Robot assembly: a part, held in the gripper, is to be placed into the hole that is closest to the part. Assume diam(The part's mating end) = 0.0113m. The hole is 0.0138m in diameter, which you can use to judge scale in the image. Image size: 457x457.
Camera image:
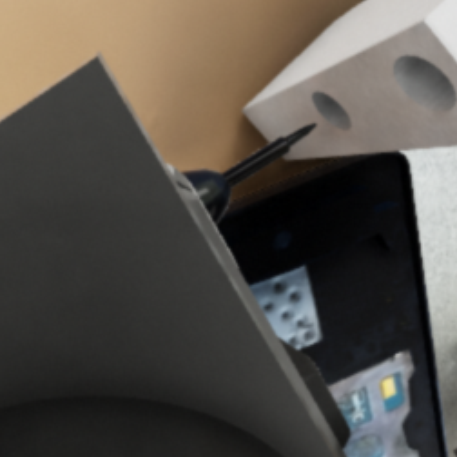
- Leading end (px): [315, 124]
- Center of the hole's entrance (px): [331, 111]
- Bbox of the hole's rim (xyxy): [311, 91, 351, 129]
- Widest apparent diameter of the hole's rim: 51 px
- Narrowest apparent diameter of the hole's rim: 20 px
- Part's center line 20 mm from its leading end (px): [253, 163]
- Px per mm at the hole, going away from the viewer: 1.5
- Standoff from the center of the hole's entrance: 4 mm
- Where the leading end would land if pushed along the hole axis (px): [328, 112]
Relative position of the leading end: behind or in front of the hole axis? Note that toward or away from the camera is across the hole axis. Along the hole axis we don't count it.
Behind
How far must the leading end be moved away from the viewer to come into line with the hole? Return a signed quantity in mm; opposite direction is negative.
-2
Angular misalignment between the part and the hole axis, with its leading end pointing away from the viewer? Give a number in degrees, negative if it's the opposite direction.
+1.1
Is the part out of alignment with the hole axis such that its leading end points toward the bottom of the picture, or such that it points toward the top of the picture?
Down
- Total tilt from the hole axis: 11.0°
